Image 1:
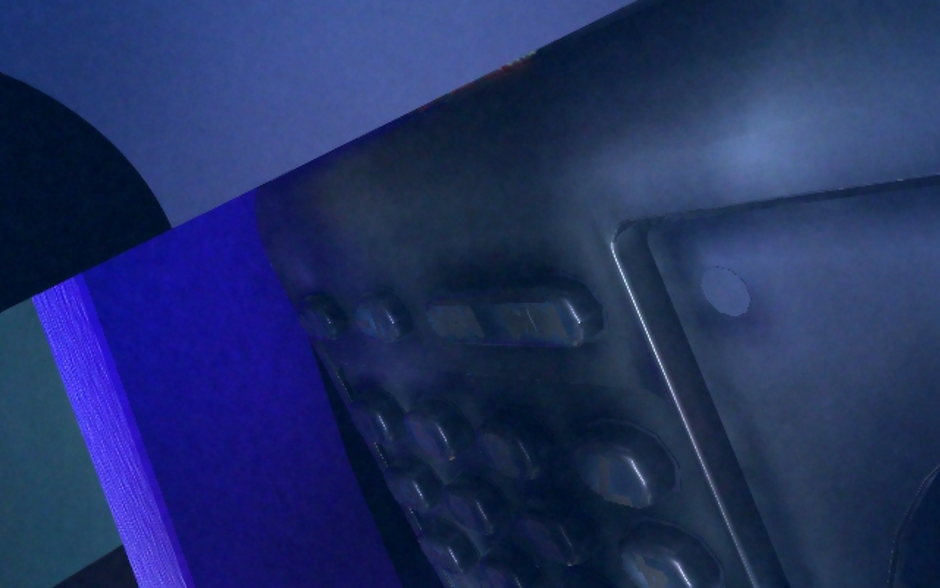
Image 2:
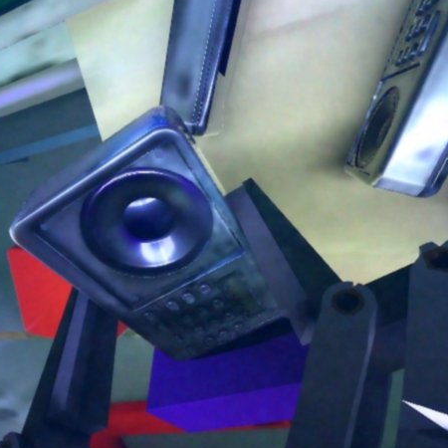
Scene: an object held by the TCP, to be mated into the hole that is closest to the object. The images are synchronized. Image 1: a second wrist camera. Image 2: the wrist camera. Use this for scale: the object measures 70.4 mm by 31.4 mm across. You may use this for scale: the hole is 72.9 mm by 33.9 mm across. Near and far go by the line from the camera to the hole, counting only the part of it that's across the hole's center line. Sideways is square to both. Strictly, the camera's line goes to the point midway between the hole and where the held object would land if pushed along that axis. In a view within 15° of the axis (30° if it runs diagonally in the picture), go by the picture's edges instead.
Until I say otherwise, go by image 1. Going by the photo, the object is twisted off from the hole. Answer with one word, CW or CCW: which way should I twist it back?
CW

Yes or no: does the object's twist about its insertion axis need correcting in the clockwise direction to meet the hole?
Yes

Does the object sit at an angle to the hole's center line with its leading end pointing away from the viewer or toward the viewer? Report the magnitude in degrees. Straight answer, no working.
toward, 1°

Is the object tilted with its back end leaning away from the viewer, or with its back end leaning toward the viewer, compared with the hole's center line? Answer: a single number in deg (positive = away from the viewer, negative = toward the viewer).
1

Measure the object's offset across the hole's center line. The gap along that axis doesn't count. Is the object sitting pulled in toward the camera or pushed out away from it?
Pulled in toward the camera, 4.0 mm.

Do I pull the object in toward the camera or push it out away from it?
Push it out away from the camera, 4.0 mm.

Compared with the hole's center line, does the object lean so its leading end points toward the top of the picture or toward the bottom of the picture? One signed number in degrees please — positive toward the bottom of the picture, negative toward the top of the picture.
0

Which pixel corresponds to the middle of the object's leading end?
[461, 402]

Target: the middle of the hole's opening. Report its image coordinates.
[432, 342]

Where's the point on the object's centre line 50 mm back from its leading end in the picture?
[846, 454]

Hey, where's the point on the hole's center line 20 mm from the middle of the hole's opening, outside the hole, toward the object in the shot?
[517, 343]

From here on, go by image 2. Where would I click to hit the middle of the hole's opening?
[230, 324]

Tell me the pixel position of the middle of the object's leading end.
[227, 320]

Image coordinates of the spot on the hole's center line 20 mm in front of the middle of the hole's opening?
[214, 307]

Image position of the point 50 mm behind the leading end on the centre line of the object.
[179, 267]

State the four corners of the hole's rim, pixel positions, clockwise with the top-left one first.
[181, 315], [282, 283], [295, 335], [178, 364]

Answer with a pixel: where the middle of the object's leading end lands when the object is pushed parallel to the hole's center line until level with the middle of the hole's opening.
[238, 332]

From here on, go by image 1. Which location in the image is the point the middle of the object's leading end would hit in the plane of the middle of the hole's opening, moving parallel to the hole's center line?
[403, 394]
